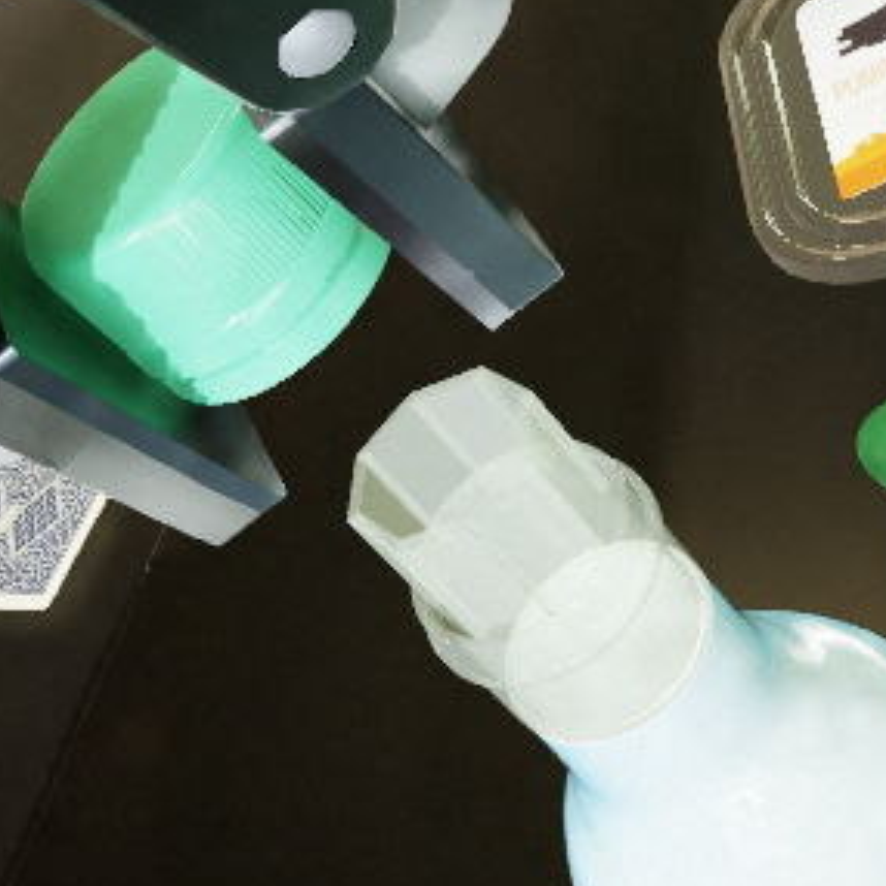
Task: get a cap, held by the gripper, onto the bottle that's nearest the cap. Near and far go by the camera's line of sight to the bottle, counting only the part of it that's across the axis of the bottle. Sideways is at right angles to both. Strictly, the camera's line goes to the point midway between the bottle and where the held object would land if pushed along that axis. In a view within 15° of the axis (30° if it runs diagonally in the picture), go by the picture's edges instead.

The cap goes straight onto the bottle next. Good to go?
Not yet. Swing the cap's rear end 3 deg to the right, pivoting on its bottom. Move the cap 1.7 mm away from the viewer. Then guide it straight on.
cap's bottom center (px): (276, 279)
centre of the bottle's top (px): (438, 457)
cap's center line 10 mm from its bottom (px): (198, 205)
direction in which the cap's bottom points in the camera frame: [0.63, 0.60, 0.50]
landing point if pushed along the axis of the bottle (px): (447, 464)
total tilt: 4 deg
